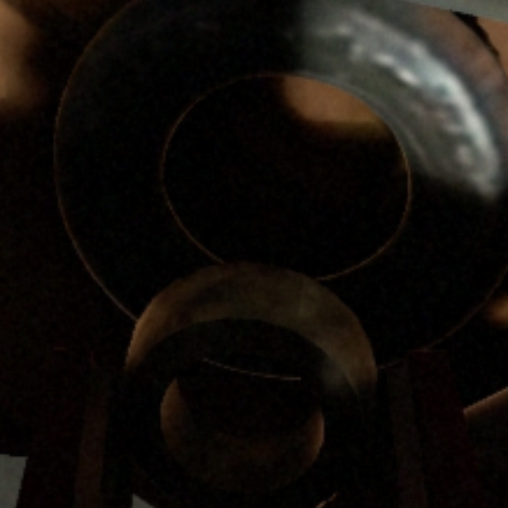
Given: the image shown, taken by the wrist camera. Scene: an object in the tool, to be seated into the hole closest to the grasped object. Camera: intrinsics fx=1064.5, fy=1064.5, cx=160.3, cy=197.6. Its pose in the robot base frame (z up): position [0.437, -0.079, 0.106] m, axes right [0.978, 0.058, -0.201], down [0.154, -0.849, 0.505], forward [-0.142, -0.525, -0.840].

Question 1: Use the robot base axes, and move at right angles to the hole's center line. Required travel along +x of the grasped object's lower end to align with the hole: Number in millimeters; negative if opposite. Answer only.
-0.2
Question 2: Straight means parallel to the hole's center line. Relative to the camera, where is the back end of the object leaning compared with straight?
Toward the camera
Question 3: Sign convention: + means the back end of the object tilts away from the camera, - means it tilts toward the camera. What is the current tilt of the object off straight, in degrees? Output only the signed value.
-10
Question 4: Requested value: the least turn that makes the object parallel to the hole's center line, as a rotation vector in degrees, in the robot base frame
[10, -1, 0]
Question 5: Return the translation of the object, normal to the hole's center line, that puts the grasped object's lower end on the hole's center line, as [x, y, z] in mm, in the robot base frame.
[-0.2, 5.8, 0.0]
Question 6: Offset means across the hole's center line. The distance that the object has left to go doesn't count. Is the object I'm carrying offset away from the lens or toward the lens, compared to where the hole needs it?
It's offset away from the lens.
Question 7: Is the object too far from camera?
Yes
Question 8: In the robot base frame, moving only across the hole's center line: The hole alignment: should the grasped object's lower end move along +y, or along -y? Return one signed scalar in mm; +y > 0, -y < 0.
5.8
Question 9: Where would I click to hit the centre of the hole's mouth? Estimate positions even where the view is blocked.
(278, 207)
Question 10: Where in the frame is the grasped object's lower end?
(250, 374)
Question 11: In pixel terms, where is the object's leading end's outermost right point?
(374, 401)
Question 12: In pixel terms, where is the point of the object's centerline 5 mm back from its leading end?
(244, 404)
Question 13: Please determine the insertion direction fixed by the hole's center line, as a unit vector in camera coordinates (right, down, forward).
[0.20, -0.50, 0.84]
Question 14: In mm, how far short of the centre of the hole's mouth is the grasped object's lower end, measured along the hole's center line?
20.4 mm
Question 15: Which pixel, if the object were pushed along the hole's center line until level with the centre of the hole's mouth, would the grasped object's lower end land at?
(274, 253)
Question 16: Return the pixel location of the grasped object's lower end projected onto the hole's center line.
(254, 324)
